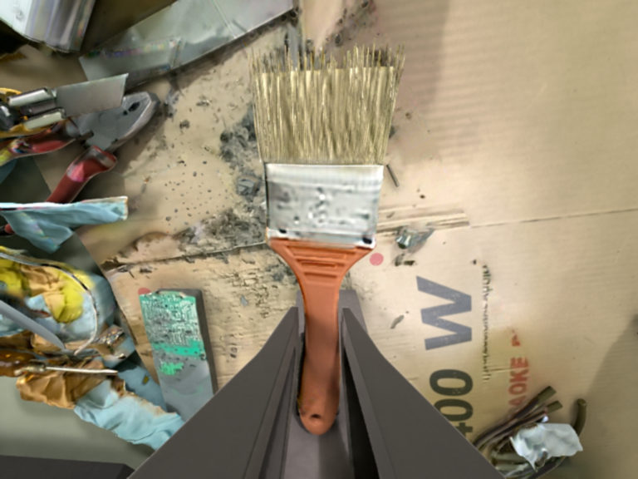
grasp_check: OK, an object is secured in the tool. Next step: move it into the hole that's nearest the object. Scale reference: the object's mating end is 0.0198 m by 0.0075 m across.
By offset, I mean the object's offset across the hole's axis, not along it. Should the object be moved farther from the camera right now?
Yes

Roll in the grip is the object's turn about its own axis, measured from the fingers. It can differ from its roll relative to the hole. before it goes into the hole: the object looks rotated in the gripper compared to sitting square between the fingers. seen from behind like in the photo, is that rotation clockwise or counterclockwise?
clockwise

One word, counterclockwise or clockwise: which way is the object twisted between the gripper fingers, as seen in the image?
clockwise

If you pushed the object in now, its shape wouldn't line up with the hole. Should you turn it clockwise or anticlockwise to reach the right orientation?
Turn it anticlockwise.
